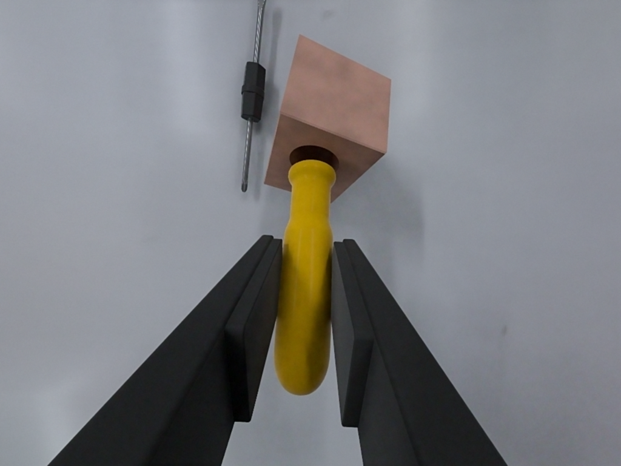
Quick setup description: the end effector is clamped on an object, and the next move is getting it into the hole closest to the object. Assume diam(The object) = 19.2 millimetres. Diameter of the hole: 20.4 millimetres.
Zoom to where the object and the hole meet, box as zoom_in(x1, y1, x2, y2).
zoom_in(170, 70, 490, 390)
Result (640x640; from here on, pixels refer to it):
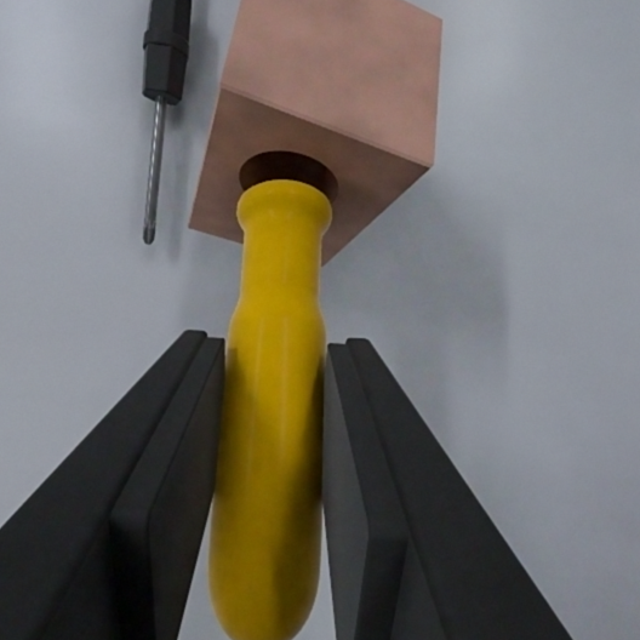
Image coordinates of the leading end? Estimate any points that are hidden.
(284, 205)
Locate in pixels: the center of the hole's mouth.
(288, 186)
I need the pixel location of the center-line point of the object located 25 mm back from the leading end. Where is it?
(278, 321)
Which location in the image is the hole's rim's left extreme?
(238, 176)
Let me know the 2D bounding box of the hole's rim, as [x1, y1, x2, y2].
[239, 150, 338, 214]
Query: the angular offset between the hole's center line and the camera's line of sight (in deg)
55
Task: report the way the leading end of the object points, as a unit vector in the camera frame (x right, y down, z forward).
[0.05, -0.95, 0.30]
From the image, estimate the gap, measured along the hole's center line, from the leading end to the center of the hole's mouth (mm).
3.6
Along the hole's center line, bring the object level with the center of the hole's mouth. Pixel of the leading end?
(287, 191)
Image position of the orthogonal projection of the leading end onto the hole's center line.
(285, 200)
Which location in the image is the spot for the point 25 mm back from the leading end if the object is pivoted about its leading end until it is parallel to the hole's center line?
(264, 320)
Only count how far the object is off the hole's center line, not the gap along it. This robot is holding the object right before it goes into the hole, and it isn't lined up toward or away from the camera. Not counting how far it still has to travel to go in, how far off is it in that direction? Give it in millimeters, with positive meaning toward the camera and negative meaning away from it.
-1.8 mm
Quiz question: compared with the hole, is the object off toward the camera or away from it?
Away from it
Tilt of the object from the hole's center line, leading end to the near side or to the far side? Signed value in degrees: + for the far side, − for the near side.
1
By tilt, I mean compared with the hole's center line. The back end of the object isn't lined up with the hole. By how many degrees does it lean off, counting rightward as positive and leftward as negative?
+6°
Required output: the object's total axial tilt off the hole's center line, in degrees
6
